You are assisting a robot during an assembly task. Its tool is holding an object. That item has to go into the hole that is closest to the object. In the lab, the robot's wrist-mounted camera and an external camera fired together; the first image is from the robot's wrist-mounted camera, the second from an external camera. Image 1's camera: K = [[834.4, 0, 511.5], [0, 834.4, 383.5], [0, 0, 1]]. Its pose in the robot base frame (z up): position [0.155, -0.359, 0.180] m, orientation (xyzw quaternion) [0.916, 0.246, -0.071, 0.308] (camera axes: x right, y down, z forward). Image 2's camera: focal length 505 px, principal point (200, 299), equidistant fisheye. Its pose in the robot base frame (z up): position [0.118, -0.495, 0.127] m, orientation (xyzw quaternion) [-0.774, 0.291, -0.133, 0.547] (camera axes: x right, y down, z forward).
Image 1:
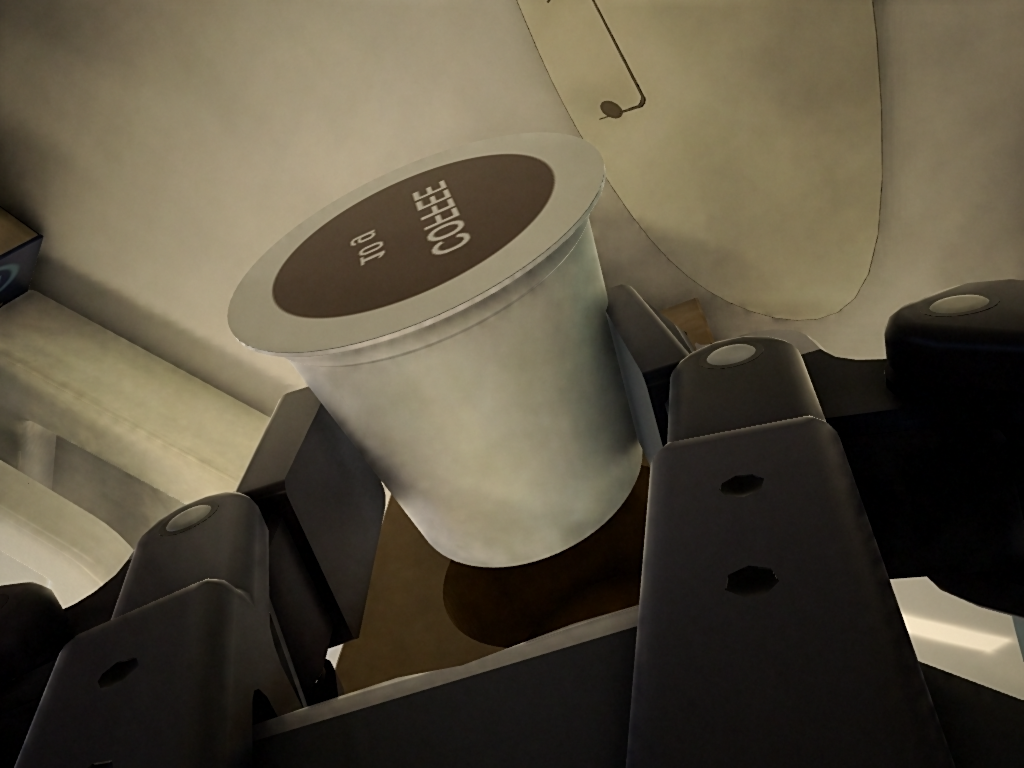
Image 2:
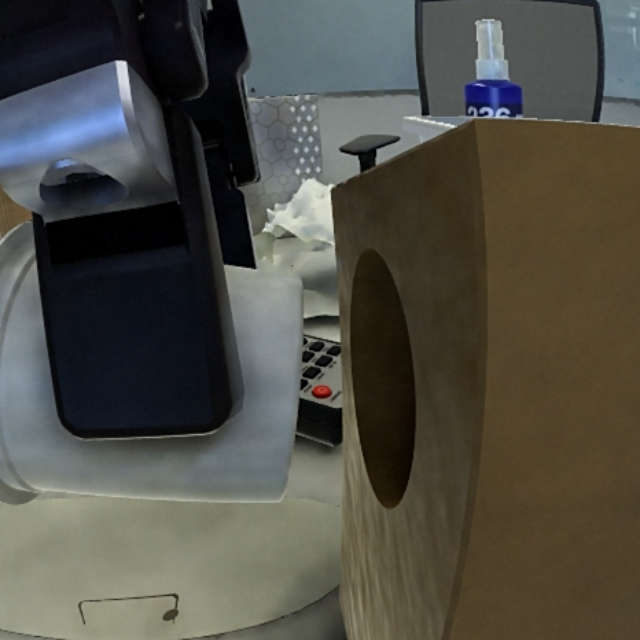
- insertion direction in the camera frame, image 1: [0.40, 0.82, 0.41]

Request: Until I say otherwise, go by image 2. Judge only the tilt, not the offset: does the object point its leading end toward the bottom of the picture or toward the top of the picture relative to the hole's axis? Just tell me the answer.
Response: down

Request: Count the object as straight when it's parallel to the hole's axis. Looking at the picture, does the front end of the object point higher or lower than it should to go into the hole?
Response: lower
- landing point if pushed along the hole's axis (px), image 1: (561, 543)
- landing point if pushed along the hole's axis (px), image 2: (375, 381)
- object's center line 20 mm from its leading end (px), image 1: (481, 377)
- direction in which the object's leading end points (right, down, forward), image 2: [0.99, 0.07, -0.14]
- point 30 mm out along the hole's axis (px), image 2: (193, 394)
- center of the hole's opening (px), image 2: (375, 379)
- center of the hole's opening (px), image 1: (562, 544)
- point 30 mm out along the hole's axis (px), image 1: (486, 393)
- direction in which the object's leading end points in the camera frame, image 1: [0.35, 0.77, 0.54]
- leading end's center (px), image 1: (528, 476)
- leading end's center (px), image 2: (292, 389)
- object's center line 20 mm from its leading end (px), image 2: (171, 378)
